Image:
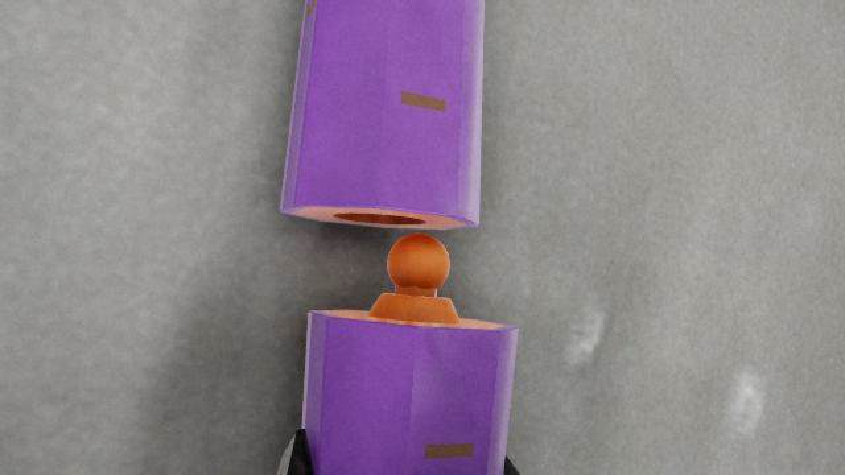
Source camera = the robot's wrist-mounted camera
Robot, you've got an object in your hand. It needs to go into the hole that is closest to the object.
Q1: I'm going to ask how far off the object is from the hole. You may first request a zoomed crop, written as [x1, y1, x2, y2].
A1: [250, 135, 590, 475]
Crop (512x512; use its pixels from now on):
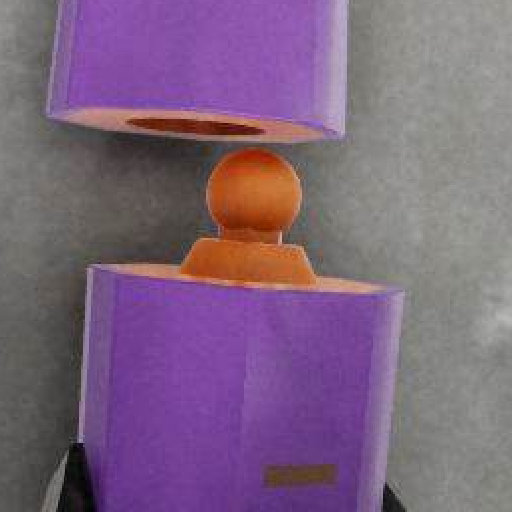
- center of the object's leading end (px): (257, 148)
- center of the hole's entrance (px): (196, 126)
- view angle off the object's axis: 85°
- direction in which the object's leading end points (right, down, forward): [0.08, -0.99, 0.08]
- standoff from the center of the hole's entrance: 2.4 mm
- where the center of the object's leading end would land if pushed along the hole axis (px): (259, 127)
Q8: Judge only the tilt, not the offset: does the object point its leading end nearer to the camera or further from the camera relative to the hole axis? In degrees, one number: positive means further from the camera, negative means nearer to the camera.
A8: 1
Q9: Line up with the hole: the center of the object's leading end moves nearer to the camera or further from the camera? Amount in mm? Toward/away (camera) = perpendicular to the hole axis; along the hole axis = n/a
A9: Unclear from this view: somewhere between 2.0 mm nearer and 9.0 mm further. I'd look again from closer, or from another side.
